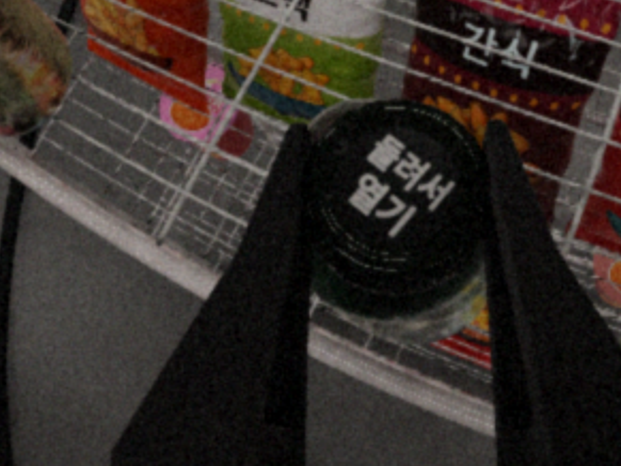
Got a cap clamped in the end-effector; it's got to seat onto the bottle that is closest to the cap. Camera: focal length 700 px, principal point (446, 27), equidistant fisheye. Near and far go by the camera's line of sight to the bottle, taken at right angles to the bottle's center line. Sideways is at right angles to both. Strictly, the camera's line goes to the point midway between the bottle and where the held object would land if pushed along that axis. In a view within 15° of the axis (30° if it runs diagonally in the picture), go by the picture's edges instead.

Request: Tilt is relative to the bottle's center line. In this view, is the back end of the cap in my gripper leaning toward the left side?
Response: No

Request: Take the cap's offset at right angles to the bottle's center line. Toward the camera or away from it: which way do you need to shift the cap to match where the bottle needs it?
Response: Away

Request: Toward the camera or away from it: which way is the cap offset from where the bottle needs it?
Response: Toward

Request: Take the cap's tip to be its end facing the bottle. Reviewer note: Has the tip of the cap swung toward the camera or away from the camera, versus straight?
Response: The tip has swung 4° away from the camera.

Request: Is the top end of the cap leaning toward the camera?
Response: Yes

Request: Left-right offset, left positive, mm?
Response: -2 mm

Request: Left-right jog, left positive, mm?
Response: 2 mm

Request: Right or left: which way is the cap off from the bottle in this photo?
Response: It's off to the right.
